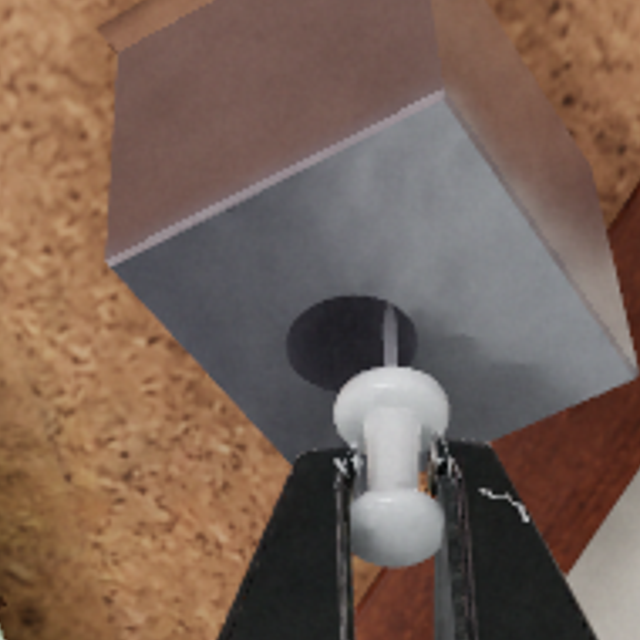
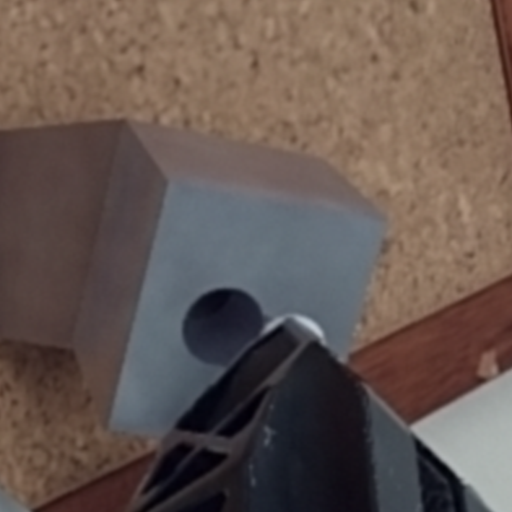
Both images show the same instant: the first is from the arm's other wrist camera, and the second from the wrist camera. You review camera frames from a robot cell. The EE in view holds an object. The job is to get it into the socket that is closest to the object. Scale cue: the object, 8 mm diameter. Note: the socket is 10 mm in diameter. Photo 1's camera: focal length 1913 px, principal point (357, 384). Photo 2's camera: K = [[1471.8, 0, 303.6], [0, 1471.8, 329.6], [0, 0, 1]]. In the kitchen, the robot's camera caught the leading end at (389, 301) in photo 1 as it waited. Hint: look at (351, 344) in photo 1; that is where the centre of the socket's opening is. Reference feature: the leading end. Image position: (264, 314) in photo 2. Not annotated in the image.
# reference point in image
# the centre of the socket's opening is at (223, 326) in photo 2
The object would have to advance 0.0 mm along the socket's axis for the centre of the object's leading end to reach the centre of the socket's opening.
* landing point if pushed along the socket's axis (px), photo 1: (389, 300)
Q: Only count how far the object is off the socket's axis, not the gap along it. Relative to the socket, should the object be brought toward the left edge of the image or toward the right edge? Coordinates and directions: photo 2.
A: It should be brought toward the left edge.
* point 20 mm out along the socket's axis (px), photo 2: (267, 398)
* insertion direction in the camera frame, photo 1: [-0.05, -0.70, 0.72]
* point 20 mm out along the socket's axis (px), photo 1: (367, 544)
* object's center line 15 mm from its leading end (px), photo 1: (392, 443)
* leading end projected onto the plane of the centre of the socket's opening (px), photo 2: (264, 314)
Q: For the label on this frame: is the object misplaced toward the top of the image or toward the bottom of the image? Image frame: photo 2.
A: Top
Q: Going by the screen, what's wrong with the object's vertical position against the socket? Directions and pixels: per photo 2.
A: It's high
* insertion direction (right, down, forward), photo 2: [-0.29, -0.38, 0.88]
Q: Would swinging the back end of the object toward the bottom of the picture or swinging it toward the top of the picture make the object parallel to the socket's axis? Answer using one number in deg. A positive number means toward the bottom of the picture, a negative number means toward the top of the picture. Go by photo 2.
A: 3
